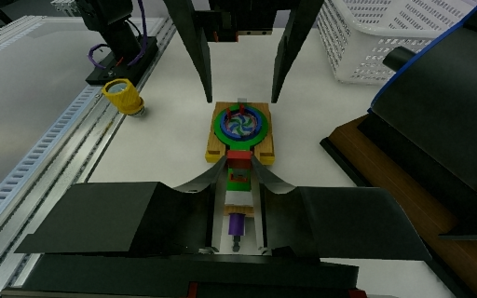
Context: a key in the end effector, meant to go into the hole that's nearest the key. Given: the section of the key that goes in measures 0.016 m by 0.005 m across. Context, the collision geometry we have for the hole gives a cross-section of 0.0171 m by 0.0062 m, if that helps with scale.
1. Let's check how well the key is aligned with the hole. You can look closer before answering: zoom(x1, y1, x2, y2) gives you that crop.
zoom(200, 110, 300, 210)
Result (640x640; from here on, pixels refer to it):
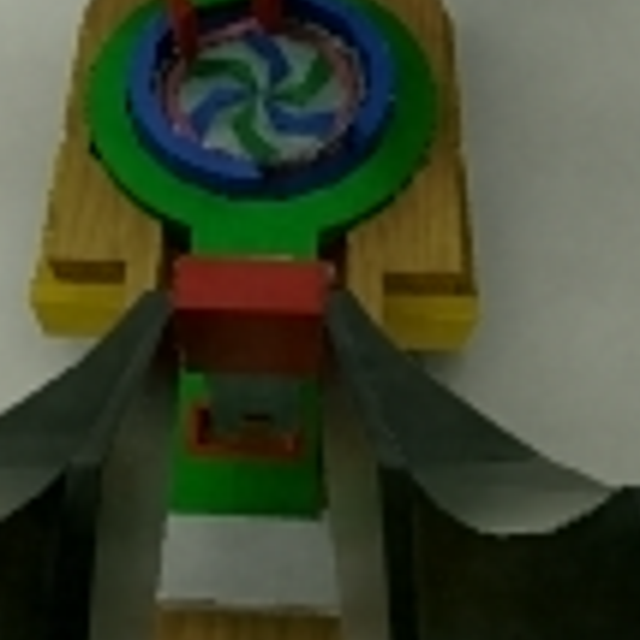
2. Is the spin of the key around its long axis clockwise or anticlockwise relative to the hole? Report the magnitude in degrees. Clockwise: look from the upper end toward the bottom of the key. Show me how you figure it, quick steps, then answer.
Across its bottom, its midline runs from (218, 427) to (295, 429)
Matched to the hole, that would run from (218, 427) to (295, 429)
So it's rolled about 0°
Final answer: 0°
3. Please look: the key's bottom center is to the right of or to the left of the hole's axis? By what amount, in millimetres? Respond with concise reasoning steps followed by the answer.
Bottom at (256, 428), hole at (245, 429)
Gap along the axis ≈ 6.1 mm
Pushed straight in, it lands at (256, 439)
Its miss has a component of 10.8 px to the right
Scale that way ≈ 5.17 px/mm
Offset = 10.8 / 5.17 = 2.1 mm
Final answer: 2.1 mm right
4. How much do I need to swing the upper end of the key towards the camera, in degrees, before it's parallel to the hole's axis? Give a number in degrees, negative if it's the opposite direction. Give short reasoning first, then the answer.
Bottom at (256, 428)
50 mm back along its center line: (249, 290)
If it were straight, that would be at (257, 306)
The difference has a component of 16.6 px further from the camera
At about 6.1 px/mm, that's 16.6 / 6.1 = 2.7 mm
Its upper end leans asin(2.7 / 50) = 3° that way, so its bottom points nearer to the camera
Final answer: +3
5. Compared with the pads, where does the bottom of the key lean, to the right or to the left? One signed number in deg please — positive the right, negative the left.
0
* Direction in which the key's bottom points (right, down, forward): [0.03, 0.56, 0.83]
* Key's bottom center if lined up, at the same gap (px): (245, 417)
